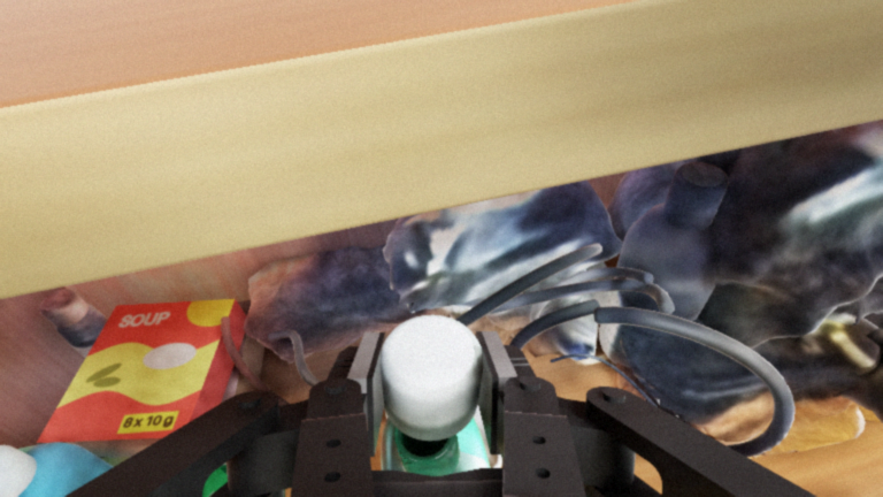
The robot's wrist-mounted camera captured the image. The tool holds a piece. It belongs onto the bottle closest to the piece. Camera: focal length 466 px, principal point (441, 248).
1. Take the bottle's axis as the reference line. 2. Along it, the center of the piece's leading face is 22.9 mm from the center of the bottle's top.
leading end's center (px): (430, 394)
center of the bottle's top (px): (424, 430)
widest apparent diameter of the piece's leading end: 95 px
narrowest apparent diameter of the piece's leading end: 85 px
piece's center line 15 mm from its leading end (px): (431, 368)
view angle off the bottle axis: 24°
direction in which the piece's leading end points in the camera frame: [-0.03, 0.75, 0.66]
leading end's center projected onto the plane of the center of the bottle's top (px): (437, 425)
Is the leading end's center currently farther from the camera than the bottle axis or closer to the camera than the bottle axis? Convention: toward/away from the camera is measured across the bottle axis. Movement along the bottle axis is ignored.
farther
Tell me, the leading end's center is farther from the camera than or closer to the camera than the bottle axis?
farther
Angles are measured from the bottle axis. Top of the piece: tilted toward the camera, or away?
Away
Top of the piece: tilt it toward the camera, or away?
Toward
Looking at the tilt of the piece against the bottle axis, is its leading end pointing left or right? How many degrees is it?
7° left
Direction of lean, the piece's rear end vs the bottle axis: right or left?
right
